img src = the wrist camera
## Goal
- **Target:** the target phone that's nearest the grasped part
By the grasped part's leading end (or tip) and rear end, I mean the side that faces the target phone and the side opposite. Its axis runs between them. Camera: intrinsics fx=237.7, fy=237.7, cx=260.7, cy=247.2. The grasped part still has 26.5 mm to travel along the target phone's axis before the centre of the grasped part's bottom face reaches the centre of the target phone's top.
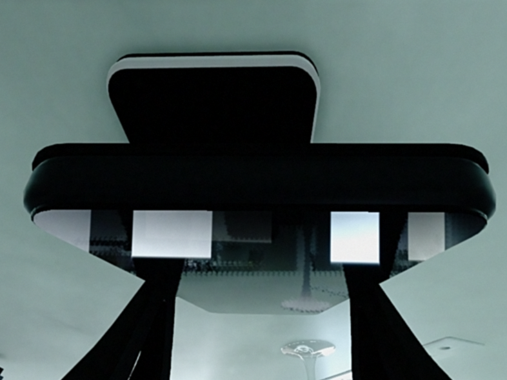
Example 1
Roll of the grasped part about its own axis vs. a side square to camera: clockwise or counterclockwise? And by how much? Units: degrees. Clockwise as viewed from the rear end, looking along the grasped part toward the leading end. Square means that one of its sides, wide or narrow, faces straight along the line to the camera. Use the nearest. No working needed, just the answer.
counterclockwise, 1°
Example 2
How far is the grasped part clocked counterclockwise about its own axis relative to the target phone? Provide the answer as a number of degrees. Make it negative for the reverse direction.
0
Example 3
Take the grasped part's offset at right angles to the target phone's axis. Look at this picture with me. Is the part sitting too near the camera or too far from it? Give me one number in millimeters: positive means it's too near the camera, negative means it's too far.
+6 mm
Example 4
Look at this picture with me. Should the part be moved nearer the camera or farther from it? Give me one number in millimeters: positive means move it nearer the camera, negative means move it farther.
-6 mm
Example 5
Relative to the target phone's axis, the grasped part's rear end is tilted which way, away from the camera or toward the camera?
away
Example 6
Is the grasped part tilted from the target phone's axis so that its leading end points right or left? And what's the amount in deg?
left, 2°
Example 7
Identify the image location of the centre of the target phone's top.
(233,236)
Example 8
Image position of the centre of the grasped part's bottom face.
(262,273)
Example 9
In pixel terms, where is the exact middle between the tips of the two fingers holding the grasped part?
(261,275)
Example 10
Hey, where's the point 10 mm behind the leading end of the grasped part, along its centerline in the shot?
(261,295)
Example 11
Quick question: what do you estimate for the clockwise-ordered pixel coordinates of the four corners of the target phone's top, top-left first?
(94,68), (323,64), (287,302), (200,301)
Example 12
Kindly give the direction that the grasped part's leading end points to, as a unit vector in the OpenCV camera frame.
[0.02, -0.93, 0.36]
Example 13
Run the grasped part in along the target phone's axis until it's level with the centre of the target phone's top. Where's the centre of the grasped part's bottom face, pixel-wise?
(262,230)
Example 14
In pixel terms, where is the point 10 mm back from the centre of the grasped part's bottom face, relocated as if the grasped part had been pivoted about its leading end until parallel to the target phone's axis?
(261,292)
